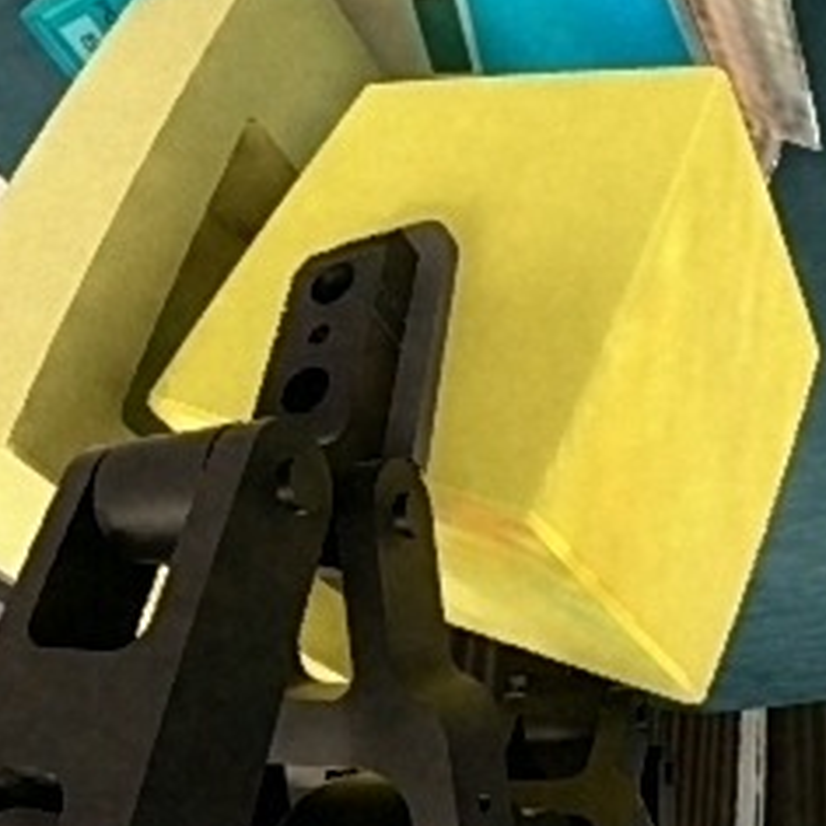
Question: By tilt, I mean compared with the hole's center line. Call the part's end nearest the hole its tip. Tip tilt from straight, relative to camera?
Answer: 13.4° away from the camera.

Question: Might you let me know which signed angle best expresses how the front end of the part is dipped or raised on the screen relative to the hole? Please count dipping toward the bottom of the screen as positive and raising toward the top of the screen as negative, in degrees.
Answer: -14.8°

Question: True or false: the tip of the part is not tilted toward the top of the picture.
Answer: False

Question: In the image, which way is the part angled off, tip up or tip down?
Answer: Tip up
